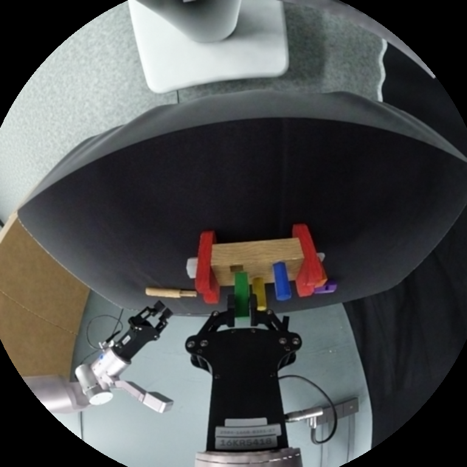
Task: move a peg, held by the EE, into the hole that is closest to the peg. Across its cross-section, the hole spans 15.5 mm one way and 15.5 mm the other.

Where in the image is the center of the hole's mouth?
(236, 269)

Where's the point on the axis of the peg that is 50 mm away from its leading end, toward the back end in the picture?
(242, 315)

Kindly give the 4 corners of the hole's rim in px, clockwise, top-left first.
(229, 266), (242, 265), (243, 271), (231, 272)

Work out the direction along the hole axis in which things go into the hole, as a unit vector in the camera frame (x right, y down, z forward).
[0.00, -0.75, 0.66]

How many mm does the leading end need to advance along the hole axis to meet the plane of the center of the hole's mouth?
4 mm

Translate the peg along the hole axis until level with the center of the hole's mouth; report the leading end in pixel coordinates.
(241, 271)

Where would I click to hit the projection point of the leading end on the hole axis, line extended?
(236, 272)

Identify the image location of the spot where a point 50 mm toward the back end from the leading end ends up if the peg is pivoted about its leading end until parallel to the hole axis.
(242, 315)

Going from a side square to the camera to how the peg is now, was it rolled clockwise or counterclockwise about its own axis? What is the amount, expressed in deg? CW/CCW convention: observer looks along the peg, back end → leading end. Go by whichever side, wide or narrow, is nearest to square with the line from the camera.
Hard to tell from this view: probably between 0° and 38° counterclockwise. A closer look or another angle would help.

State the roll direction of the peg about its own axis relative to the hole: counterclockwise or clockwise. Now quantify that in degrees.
Hard to tell from this view: probably between 17° clockwise and 21° counterclockwise. A closer look or another angle would help.

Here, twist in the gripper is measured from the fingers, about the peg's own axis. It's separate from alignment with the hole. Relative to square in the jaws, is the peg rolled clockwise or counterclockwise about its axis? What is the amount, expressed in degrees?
Can't tell exactly from this view: somewhere between 7° clockwise and 31° counterclockwise. I'd look again from closer, or from another side.

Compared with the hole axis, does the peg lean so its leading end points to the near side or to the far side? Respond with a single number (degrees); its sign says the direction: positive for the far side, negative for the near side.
-1

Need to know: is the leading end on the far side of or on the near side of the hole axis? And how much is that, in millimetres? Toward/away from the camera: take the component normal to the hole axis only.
Hard to tell from this view: probably between 2 mm to the far side and 12 mm to the far side. I'd look again from closer, or from another side.
